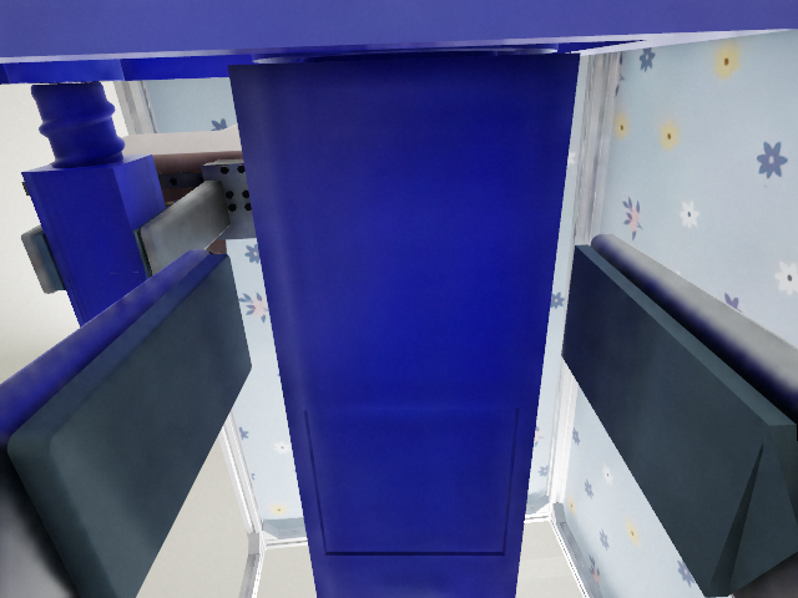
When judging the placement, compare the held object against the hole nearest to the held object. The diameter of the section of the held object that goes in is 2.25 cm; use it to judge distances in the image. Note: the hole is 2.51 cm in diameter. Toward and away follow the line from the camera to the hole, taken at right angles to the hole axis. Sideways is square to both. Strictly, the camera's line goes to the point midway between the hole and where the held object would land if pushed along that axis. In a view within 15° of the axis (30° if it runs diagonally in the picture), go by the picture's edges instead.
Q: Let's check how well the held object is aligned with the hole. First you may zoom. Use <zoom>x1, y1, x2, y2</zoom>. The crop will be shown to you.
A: <zoom>0, 20, 270, 290</zoom>
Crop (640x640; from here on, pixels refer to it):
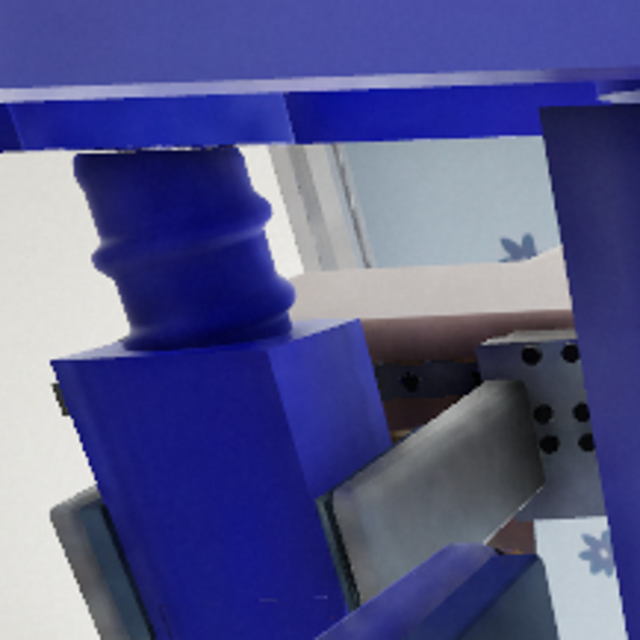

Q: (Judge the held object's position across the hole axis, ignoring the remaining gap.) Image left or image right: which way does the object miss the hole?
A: Image left

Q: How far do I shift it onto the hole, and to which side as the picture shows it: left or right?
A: 1.1 mm to the right

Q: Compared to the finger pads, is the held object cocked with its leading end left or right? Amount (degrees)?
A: 0°

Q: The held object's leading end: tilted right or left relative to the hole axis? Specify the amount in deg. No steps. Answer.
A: Left, 1°

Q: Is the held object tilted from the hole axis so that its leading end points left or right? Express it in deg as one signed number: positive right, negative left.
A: -1
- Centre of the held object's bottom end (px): (157,150)
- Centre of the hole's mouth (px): (166,147)
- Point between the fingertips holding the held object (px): (228,571)
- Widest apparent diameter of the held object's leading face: 173 px
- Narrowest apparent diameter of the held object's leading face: 3 px
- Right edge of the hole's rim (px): (267,144)
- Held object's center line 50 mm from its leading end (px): (265,494)
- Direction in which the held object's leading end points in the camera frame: [-0.04, -0.90, -0.43]

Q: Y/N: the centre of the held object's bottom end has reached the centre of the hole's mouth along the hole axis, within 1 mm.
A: Yes
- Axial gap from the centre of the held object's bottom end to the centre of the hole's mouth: 0.5 mm
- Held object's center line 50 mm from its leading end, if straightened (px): (262,495)
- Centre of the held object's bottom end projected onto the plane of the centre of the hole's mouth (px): (156,147)
